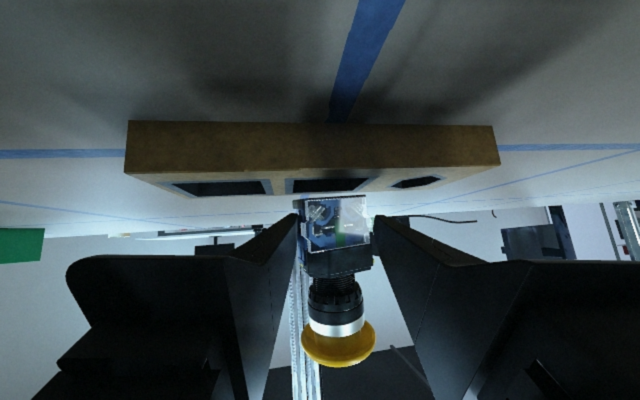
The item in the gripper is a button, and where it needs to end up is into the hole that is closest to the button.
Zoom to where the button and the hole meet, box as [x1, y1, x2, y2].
[190, 90, 500, 400]
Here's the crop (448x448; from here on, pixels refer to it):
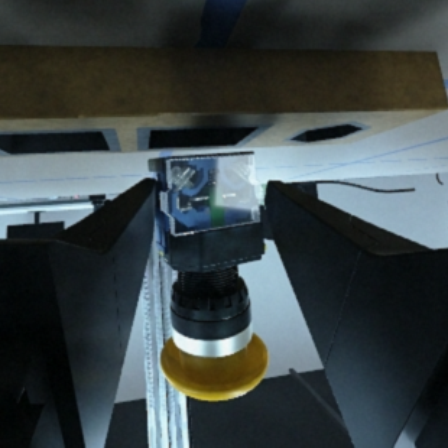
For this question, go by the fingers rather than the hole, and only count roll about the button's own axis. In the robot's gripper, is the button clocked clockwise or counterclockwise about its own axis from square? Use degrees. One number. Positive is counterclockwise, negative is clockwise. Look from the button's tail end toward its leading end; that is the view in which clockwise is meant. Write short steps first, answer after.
Across its leading end, its midline runs from (153, 158) to (238, 152)
Square in the fingers, that would run from (152, 158) to (243, 152)
So it's rolled about 19° clockwise
Final answer: -19
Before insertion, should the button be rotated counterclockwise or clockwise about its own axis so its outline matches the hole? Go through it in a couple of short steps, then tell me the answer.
Across its leading end, its midline runs from (153, 158) to (238, 152)
Matched to the hole, that would run from (152, 158) to (241, 152)
So it's rolled about 11° clockwise
Final answer: counterclockwise
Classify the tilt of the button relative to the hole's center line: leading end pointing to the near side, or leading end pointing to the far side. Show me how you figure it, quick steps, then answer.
If it were straight, the button would be seen about 79° from end-on
It's seen about 89° from end-on
Its tail end leans 89 - 79 = 10° to the far side, so its leading end points to the near side
Final answer: near side
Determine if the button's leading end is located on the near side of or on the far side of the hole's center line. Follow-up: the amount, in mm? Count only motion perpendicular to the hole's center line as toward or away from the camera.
Can't tell exactly from this view: probably between 3.0 mm to the near side and 7.0 mm to the far side. I'd look again from closer, or from another side.
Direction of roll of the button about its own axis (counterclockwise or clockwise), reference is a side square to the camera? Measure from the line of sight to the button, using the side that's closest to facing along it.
clockwise
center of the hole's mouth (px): (198, 138)
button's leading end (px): (198, 155)
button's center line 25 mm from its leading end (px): (203, 223)
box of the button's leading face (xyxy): [145, 150, 257, 159]
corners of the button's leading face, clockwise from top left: (145, 159), (164, 156), (257, 150), (222, 154)
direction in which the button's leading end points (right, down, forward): [-0.07, -1.00, 0.01]
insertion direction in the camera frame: [-0.07, -0.98, 0.18]
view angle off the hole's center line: 76°
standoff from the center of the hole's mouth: 6.1 mm
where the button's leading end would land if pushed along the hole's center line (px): (197, 139)
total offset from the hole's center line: 0.7 mm
